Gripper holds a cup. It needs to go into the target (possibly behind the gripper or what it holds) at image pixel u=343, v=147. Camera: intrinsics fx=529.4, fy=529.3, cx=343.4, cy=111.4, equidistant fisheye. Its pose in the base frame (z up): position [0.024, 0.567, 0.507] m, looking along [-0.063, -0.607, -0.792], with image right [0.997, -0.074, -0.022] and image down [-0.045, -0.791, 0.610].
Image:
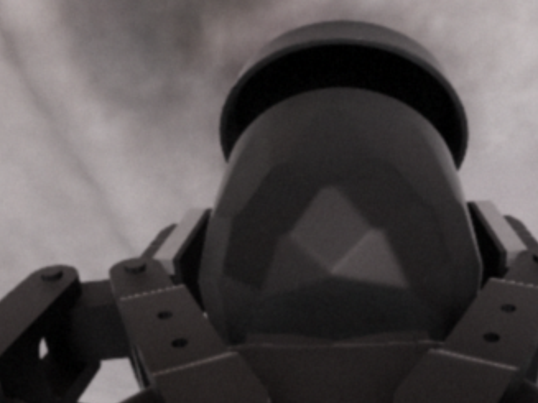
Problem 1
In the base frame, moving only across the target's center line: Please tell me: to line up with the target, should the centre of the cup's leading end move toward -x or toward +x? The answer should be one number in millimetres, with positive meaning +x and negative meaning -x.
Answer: 1
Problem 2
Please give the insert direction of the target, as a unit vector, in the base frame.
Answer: [0.00, 0.00, -1.00]
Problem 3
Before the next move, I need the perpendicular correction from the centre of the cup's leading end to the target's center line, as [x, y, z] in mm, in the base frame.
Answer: [1.1, 9.0, 0.0]
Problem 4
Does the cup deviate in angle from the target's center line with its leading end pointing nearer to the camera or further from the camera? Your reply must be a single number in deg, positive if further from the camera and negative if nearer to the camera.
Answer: 15
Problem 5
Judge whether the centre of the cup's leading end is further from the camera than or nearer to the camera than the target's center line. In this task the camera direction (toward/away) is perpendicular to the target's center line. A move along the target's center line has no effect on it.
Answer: further
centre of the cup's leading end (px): (340, 198)
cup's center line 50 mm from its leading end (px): (340, 305)
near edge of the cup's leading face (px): (344, 87)
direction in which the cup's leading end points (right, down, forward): [0.00, -0.38, 0.92]
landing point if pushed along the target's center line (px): (341, 167)
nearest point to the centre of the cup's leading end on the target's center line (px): (342, 178)
